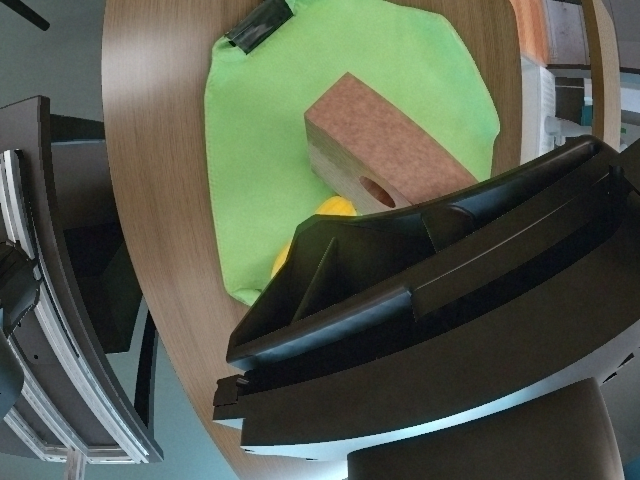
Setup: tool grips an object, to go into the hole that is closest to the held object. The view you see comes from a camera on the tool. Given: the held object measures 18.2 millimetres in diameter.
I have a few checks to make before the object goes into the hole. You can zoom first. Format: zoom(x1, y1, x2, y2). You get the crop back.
zoom(290, 140, 410, 260)
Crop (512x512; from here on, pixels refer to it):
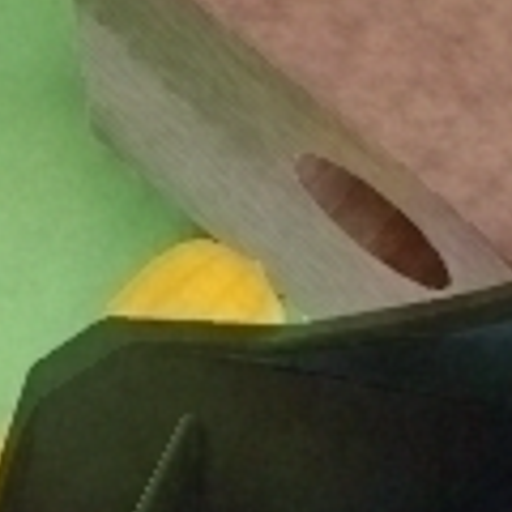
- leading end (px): (258, 260)
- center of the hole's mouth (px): (371, 223)
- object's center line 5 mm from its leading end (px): (228, 292)
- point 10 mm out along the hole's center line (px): (312, 292)
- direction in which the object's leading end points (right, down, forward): [0.69, -0.72, -0.06]
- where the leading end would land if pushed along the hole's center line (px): (308, 203)
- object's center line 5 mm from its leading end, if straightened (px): (230, 293)
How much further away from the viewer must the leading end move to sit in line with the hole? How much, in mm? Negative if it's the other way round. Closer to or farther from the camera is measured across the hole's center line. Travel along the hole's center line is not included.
-12
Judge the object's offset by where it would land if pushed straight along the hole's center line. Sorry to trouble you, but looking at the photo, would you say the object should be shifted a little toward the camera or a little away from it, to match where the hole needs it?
toward
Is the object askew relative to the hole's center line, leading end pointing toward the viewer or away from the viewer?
toward
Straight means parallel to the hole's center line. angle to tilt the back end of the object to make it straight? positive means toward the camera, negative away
+4°
